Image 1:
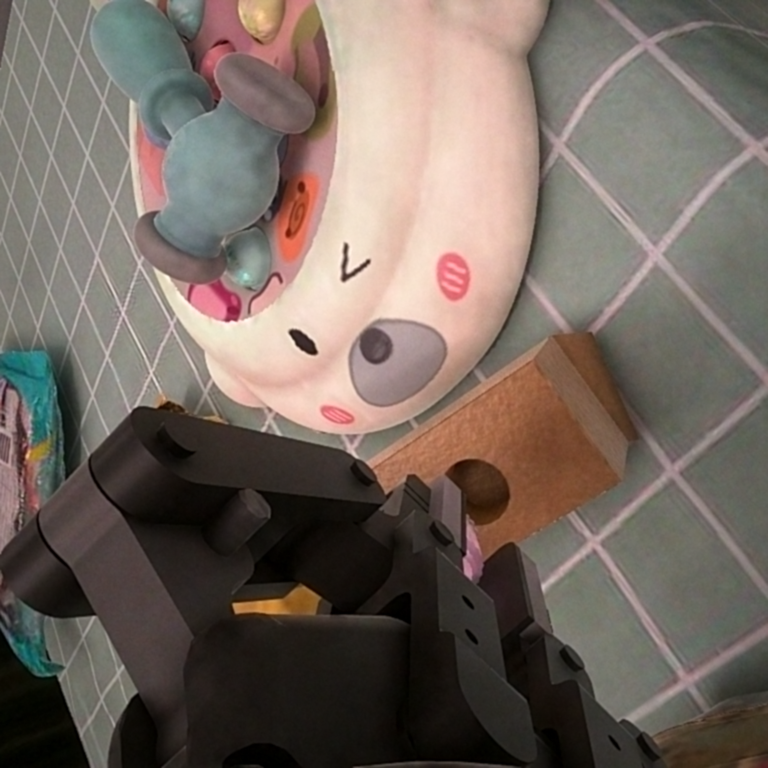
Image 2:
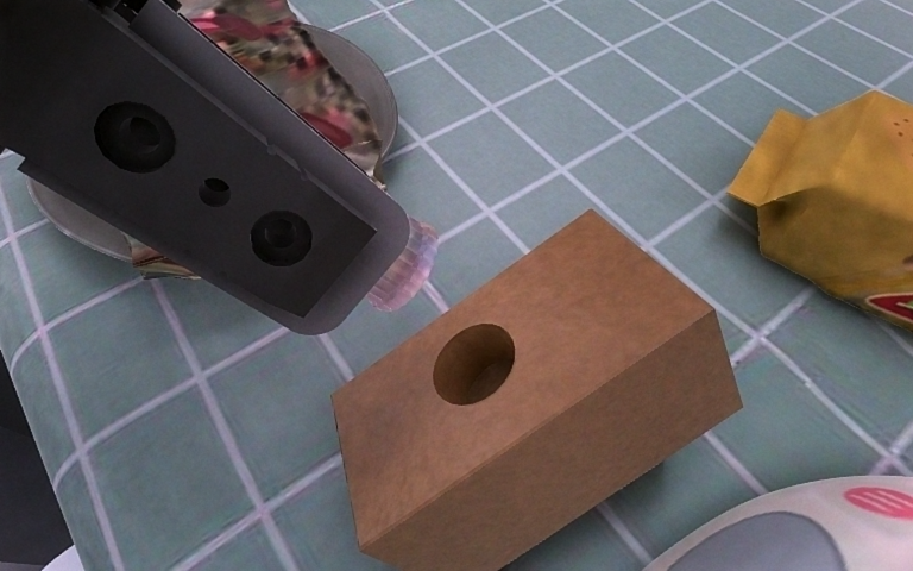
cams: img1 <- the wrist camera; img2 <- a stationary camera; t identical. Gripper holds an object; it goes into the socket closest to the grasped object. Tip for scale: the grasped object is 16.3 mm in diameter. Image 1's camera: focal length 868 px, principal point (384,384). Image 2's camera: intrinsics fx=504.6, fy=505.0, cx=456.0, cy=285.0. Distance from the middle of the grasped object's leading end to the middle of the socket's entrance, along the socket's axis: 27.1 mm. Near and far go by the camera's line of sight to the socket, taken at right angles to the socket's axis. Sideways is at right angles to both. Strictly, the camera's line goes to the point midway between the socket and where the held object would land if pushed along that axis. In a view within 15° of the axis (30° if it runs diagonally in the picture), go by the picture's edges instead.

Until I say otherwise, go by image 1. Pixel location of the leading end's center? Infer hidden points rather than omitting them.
(443,537)
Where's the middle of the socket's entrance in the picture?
(474,492)
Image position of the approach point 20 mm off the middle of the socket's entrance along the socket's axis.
(457,519)
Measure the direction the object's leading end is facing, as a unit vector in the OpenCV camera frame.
[0.00, -0.15, 0.99]
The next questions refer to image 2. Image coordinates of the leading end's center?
(409,270)
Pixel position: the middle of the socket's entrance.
(472,362)
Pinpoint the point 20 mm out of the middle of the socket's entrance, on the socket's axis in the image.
(419,305)
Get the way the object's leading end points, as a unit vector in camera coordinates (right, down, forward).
[0.74, 0.47, 0.48]
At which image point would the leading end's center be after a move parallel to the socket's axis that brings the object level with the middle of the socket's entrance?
(482,353)
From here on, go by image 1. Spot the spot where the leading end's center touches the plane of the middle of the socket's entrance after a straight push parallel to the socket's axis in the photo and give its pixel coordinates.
(467,499)
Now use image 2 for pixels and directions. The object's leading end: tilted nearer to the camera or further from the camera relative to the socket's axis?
nearer
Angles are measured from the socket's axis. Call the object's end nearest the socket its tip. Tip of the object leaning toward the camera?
Yes
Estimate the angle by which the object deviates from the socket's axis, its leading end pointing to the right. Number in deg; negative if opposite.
15
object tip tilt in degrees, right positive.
15
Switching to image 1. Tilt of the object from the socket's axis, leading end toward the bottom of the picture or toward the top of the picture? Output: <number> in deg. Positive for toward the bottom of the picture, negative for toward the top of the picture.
5
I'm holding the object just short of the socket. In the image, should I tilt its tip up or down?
Up
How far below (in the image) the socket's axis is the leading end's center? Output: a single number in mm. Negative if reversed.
2
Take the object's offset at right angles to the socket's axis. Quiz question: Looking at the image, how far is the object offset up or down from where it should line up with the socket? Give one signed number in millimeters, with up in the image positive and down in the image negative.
-2 mm
